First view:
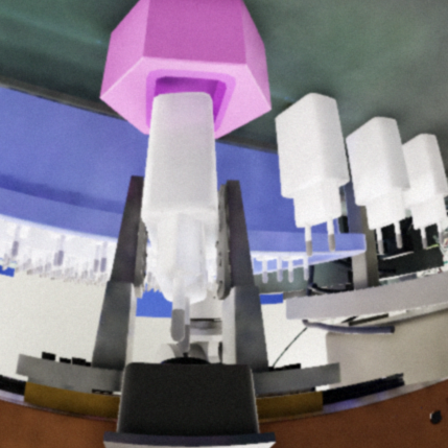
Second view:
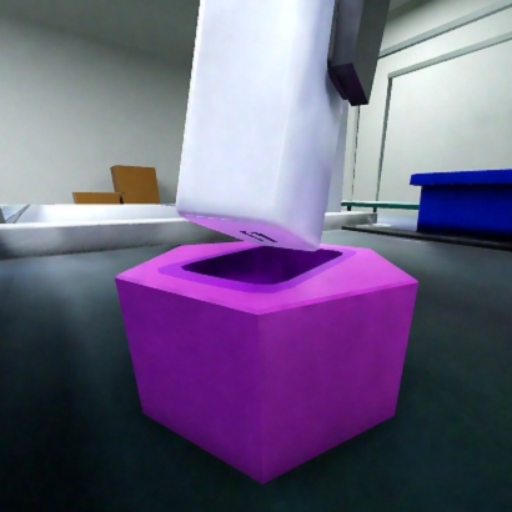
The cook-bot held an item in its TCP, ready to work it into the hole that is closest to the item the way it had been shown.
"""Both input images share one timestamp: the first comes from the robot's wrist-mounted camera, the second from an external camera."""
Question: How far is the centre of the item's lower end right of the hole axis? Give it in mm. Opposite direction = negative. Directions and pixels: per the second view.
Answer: -3.1
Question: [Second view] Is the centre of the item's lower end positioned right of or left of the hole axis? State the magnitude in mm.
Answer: Left, 3.1 mm
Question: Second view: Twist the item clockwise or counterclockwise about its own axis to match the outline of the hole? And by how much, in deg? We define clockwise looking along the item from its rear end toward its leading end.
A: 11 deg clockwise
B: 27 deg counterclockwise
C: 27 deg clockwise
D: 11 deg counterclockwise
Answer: A
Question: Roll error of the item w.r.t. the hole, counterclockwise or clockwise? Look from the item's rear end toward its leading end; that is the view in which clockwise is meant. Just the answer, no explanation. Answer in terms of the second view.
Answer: Counterclockwise
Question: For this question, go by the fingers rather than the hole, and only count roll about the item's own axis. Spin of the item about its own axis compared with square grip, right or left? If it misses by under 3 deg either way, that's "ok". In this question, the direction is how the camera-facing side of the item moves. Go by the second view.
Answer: Right
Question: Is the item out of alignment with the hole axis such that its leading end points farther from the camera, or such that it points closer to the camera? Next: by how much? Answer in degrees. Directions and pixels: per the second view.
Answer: Closer, 15 deg
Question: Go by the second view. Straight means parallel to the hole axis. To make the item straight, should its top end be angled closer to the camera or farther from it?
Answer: It should be angled closer to the camera.
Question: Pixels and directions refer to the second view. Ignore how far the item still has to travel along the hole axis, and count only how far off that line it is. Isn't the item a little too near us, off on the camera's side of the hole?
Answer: Yes
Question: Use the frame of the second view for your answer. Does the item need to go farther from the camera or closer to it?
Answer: Farther from the camera, by 4.8 mm.
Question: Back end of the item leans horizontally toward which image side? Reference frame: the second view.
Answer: Right
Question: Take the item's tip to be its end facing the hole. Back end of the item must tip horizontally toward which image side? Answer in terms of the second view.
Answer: Left
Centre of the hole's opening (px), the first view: (186, 105)
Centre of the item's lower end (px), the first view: (185, 125)
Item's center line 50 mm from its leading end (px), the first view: (183, 227)
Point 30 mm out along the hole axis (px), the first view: (184, 172)
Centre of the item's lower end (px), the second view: (260, 237)
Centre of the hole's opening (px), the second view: (272, 258)
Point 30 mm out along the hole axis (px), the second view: (271, 134)
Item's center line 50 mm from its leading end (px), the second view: (291, 26)
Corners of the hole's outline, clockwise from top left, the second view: (169, 267), (273, 243), (348, 251), (271, 288)
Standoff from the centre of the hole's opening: 6.4 mm
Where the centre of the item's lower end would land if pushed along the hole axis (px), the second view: (261, 262)
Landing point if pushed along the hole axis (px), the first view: (185, 112)
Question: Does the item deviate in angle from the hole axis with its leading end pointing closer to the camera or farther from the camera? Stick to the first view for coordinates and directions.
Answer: Farther
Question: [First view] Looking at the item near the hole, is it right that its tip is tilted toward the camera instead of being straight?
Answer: No
